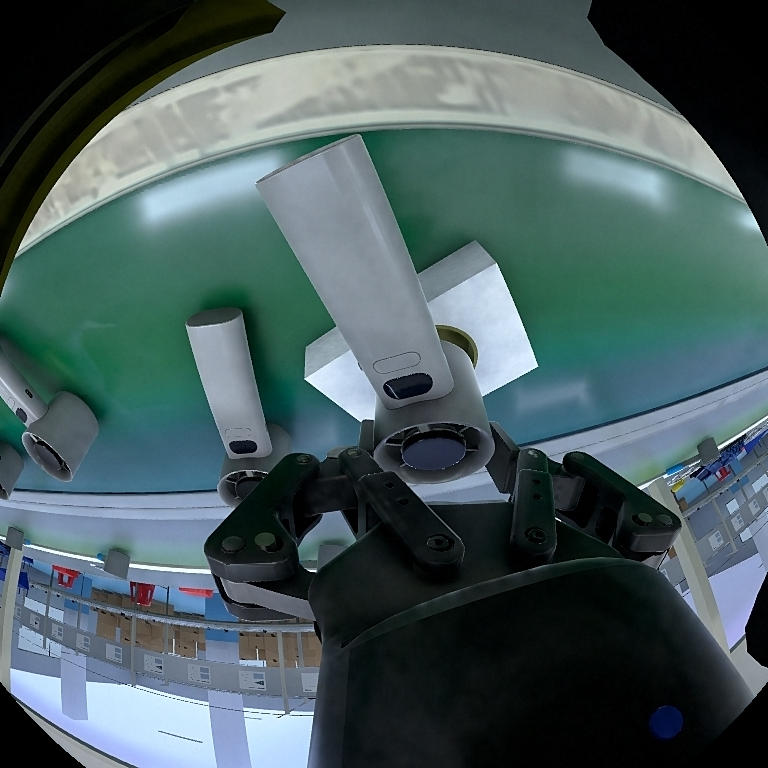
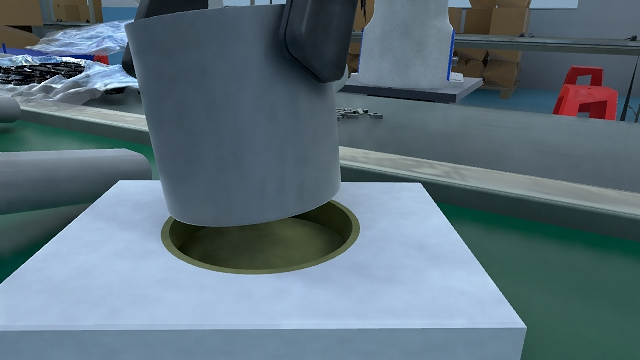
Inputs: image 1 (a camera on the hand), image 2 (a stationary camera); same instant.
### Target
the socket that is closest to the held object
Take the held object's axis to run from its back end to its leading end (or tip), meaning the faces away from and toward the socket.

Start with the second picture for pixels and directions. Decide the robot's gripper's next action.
Swing the held object's back end 7° right and 5° closer to the camera, pivoting on its leading end. Shift the held object 1.9 mm right and 3.9 mm closer to the camera. Then guide it straight in.
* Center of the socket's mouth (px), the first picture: [428, 367]
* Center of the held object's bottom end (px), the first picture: [425, 375]
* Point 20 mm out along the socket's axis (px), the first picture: [436, 392]
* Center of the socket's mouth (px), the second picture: [263, 222]
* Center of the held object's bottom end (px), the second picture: [256, 194]
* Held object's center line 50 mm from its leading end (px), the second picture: [232, 32]
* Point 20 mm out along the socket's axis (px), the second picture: [261, 163]
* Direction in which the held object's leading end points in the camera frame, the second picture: [0.10, 0.96, 0.27]
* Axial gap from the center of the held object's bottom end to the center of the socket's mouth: 8.1 mm
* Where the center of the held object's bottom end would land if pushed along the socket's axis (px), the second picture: [257, 217]
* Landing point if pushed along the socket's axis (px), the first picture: [422, 365]
